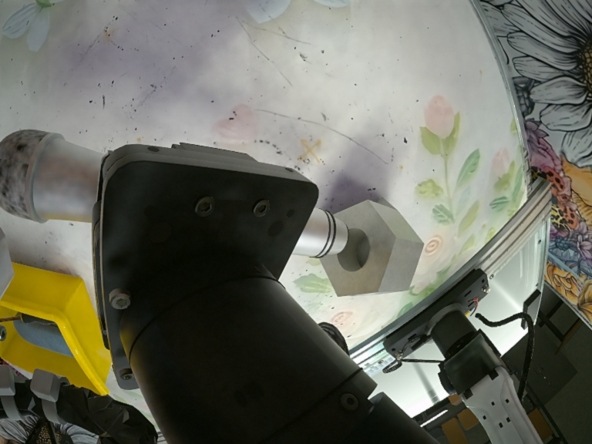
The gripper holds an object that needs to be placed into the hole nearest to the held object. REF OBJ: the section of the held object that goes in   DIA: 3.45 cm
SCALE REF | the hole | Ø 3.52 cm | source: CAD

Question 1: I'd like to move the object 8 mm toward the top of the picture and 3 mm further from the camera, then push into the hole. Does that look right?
No. That move goes the wrong way. Tilt the object's back end 6 deg nearer to the camera, pivoting on its leading end. Shift the object 8 mm toward the bottom of the picture and 3 mm further from the camera. Then guide it straight in.
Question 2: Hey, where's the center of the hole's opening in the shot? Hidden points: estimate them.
[352, 249]
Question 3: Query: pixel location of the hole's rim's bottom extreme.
[348, 271]
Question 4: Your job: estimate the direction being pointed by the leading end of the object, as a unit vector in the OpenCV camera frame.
[0.86, 0.18, 0.48]
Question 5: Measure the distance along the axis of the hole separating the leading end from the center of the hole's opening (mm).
21 mm
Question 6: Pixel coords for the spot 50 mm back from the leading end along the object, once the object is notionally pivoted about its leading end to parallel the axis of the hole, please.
[281, 227]
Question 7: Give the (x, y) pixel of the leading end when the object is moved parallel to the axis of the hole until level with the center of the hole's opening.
[356, 240]
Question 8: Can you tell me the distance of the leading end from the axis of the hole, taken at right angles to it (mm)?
8 mm
